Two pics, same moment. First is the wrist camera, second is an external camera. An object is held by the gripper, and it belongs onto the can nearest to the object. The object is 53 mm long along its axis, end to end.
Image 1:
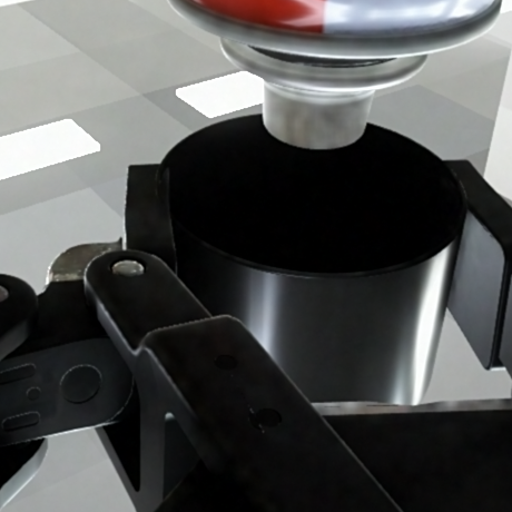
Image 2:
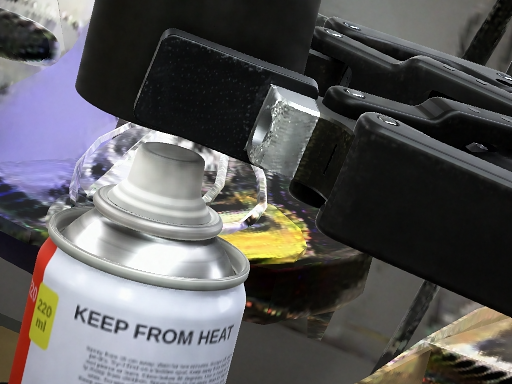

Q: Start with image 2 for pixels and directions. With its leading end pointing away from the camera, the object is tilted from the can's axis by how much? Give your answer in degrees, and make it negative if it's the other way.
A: 1

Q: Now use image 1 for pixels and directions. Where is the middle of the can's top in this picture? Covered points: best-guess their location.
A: (313, 127)

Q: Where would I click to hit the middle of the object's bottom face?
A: (307, 181)

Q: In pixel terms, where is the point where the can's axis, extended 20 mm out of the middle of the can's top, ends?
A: (303, 226)

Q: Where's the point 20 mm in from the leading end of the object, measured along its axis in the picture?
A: (299, 273)

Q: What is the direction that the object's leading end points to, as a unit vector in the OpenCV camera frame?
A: [-0.02, -0.87, -0.50]

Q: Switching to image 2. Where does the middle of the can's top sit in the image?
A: (172, 151)

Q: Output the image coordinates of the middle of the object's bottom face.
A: (182, 109)

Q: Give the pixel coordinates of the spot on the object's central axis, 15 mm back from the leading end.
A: (196, 49)

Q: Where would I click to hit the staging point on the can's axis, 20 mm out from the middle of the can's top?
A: (191, 72)

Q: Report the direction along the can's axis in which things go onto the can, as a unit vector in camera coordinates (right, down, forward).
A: [-0.24, 0.94, 0.25]

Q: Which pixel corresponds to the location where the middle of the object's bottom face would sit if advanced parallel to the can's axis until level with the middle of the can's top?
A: (172, 151)

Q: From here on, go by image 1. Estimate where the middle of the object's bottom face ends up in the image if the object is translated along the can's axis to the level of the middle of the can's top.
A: (313, 127)
